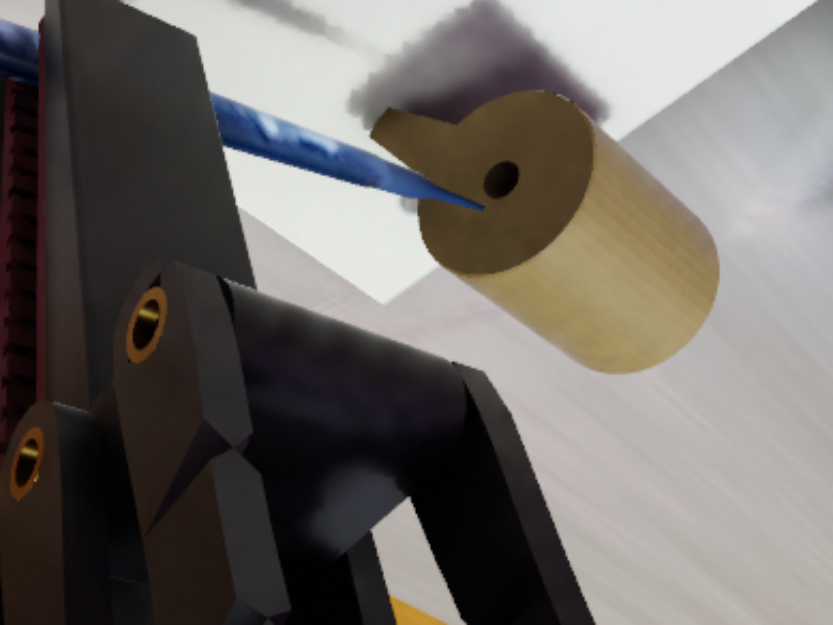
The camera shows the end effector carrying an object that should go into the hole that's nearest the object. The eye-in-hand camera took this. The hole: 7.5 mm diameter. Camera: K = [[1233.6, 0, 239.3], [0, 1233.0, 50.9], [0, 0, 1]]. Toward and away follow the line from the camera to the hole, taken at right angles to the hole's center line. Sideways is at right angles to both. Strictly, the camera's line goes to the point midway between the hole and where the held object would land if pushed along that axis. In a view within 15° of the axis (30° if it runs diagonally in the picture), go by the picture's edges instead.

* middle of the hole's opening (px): [501, 179]
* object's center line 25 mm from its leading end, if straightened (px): [396, 141]
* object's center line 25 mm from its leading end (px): [377, 173]
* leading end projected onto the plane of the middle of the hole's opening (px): [490, 214]
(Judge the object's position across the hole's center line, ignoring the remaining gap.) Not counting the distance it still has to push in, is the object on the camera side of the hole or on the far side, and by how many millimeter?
On the camera side, 3.2 mm.
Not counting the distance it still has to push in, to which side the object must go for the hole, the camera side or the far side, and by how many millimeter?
To the far side, 3.2 mm.
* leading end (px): [482, 208]
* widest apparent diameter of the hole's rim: 42 px
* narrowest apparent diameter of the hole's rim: 30 px
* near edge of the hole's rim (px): [513, 189]
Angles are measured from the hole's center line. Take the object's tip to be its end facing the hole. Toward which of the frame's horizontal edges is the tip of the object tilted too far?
Toward the top edge
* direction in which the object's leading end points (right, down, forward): [0.80, 0.30, 0.52]
